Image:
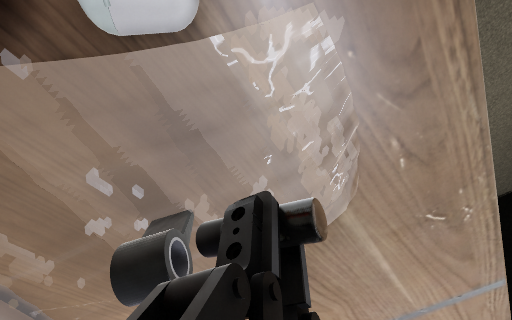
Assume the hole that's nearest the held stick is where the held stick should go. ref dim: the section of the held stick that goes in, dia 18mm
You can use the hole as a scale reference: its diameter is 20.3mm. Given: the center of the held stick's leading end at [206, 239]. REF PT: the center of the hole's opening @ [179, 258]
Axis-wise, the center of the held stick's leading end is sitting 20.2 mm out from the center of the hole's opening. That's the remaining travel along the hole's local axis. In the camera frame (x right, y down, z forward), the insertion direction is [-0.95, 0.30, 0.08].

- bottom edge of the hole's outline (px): [183, 277]
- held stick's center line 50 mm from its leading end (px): [294, 223]
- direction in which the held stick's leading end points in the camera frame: [-0.84, 0.28, 0.46]
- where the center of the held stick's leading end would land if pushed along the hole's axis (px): [170, 250]
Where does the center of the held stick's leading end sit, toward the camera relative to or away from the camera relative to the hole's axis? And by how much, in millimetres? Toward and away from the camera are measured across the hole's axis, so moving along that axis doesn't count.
toward, 8.6 mm
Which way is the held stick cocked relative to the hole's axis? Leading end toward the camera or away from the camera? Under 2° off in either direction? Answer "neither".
away
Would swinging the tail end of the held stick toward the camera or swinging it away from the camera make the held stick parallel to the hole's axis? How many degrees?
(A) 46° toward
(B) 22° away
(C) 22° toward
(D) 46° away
B
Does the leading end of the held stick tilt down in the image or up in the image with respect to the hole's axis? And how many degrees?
up, 5°
